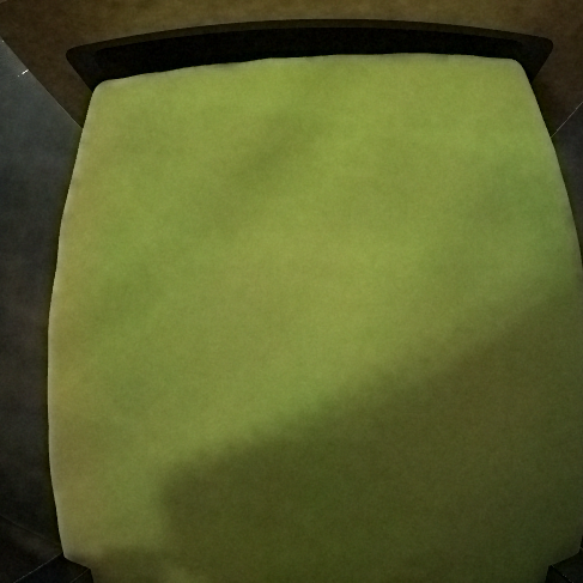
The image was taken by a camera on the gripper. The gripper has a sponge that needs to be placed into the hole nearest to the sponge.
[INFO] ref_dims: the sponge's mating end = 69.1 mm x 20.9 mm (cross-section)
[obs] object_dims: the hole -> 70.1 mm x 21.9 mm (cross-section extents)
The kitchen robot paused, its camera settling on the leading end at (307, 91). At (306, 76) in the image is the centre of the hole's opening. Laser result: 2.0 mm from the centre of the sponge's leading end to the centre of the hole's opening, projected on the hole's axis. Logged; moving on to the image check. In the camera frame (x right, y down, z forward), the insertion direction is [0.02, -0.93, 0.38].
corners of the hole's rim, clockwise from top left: (88, 51), (528, 42), (483, 118), (138, 122)

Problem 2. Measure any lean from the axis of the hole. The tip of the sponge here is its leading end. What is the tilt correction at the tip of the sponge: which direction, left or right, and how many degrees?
Right, 2°

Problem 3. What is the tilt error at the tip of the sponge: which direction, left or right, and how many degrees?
Left, 2°
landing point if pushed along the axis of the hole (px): (307, 82)
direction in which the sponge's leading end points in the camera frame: [-0.02, -0.93, 0.37]

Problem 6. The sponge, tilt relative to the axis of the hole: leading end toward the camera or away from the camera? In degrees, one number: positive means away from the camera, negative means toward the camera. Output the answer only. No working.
0
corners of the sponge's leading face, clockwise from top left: (94, 77), (520, 52), (480, 121), (143, 138)

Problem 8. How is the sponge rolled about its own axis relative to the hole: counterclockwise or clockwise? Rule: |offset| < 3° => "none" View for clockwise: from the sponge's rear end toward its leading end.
none

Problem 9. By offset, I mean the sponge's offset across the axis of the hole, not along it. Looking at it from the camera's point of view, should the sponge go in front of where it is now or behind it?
front

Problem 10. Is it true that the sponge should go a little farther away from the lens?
No
